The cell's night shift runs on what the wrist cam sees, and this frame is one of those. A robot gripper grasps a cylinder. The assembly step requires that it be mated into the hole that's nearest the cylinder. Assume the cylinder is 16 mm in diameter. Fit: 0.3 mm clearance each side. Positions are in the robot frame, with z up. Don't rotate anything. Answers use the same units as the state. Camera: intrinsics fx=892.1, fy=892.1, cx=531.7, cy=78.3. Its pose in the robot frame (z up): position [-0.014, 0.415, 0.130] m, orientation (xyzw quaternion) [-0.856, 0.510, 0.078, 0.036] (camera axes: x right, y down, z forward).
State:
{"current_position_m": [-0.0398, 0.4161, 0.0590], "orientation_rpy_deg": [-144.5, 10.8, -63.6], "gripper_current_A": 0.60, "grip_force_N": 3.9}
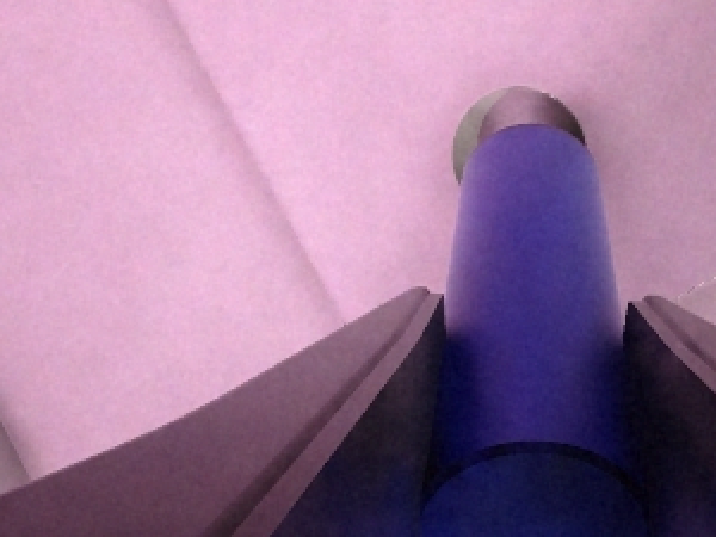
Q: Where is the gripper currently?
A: [-0.0398, 0.4161, 0.0590]
